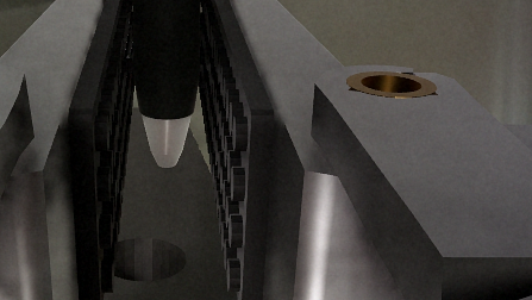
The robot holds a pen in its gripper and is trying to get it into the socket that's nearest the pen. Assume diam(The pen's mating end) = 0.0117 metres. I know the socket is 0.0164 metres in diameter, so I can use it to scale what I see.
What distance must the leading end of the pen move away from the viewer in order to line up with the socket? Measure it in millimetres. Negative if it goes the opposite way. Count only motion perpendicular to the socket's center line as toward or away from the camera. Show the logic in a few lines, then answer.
Leading end at (166, 164), socket at (143, 258)
Gap along the axis ≈ 18.0 mm
Pushed straight in, it lands at (164, 252)
Its miss has a component of 6.6 px away from the viewer
Scale that way ≈ 2.58 px/mm
Offset = 6.6 / 2.58 = 2.6 mm
=> -2.6

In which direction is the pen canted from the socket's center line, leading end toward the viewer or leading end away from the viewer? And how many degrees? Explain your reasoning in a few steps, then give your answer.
If it were straight, the pen would be seen about 68° from end-on
It's seen about 68° from end-on
Its back end leans 68 - 68 = 0°
=> 0°

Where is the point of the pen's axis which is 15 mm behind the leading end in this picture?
(166, 83)

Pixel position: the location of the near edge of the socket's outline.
(142, 281)

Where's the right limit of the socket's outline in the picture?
(187, 259)

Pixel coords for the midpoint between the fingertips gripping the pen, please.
(166, 34)

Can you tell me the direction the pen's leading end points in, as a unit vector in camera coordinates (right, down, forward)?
[-0.01, 0.90, 0.43]

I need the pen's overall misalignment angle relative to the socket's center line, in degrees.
1
